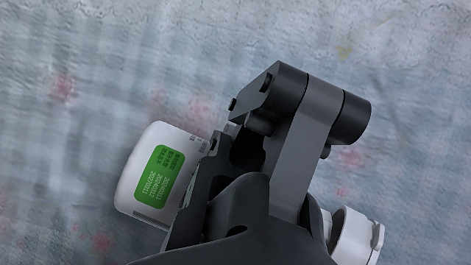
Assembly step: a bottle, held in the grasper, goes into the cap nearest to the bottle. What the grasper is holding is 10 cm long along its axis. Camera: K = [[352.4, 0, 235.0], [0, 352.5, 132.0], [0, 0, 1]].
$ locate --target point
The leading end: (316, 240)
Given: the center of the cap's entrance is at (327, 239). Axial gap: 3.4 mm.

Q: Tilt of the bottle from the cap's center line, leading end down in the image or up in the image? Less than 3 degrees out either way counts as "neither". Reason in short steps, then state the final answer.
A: Leading end at (316, 240)
50 mm back along its center line: (227, 201)
If it were straight, that would be at (229, 194)
The difference has a component of 7.1 px down in the image
At about 1.96 px/mm, that's 7.1 / 1.96 = 3.6 mm
Its tail end leans asin(3.6 / 50) = 4° that way, so its leading end points up in the image
Answer: up
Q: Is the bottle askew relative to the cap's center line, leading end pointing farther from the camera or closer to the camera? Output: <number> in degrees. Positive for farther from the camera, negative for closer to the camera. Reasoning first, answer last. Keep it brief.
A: If it were straight, the bottle would be seen about 78° from end-on
It's seen about 69° from end-on
Its tail end leans 78 - 69 = 9° closer to the camera, so its leading end points farther from the camera
Answer: +9
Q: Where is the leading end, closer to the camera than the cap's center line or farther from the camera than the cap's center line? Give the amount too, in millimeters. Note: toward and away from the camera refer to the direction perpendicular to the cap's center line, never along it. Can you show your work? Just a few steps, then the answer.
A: Leading end at (316, 240), cap at (327, 239)
Gap along the axis ≈ 3.4 mm
Pushed straight in, it lands at (322, 243)
Its miss has a component of 3.3 px farther from the camera
Scale that way ≈ 0.5 px/mm
Offset = 3.3 / 0.5 = 6.6 mm
Answer: farther, 6.6 mm
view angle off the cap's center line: 76 degrees
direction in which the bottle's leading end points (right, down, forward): [0.91, 0.40, 0.04]
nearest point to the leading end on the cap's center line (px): (321, 236)
